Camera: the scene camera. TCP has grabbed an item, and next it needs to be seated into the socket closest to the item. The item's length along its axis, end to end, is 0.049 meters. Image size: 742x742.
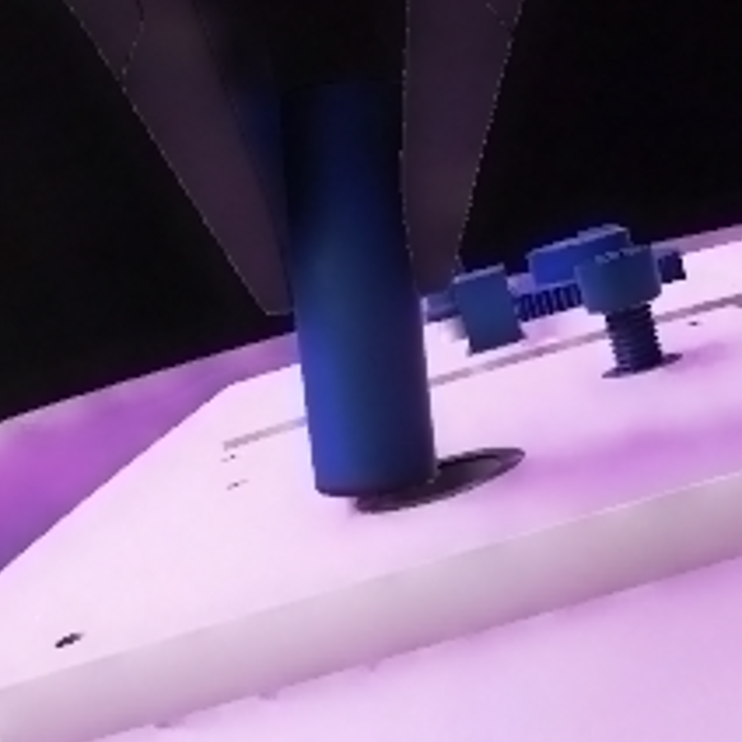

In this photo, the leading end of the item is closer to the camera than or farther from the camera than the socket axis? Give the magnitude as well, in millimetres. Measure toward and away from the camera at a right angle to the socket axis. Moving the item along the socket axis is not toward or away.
0.1 mm closer

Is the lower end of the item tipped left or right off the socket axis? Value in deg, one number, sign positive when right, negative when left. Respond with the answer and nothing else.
-11

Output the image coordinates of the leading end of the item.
(377, 484)

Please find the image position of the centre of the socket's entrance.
(439, 478)

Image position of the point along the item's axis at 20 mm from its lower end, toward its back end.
(359, 324)

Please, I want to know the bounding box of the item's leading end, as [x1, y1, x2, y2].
[316, 471, 438, 498]

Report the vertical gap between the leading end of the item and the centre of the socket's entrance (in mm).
1.7

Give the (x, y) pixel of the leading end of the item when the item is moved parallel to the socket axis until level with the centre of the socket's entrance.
(381, 497)

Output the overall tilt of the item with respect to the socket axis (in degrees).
11
